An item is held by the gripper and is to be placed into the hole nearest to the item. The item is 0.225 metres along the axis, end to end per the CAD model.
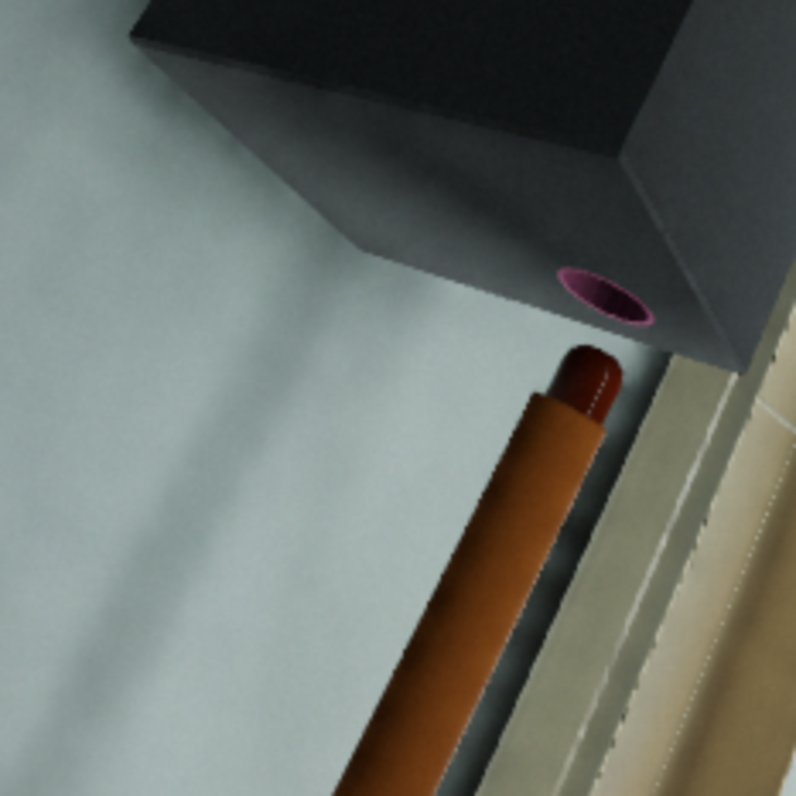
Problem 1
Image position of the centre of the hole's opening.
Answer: (605, 297)
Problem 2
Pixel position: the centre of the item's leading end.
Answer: (601, 352)
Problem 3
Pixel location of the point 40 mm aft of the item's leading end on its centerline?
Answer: (427, 703)
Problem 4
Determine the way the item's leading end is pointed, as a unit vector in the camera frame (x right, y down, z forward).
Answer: [0.45, -0.85, 0.27]
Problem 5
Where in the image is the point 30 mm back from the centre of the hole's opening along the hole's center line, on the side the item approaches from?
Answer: (490, 543)
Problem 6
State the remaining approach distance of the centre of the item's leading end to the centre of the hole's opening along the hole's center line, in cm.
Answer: 0.67 cm
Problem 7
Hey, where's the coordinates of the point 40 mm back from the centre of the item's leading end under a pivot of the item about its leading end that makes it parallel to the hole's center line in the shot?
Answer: (437, 709)
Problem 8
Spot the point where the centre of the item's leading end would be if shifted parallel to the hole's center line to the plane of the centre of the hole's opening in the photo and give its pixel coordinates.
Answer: (625, 299)
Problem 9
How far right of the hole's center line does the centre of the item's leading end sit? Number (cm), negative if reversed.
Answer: 0.21
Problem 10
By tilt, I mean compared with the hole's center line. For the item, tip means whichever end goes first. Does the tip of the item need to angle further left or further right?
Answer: Further left
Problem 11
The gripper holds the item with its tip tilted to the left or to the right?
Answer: The tip is tilted to the right.
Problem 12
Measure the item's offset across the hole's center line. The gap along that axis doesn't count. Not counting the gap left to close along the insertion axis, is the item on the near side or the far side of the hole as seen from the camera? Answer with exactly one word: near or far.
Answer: near
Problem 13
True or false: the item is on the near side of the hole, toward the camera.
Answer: True
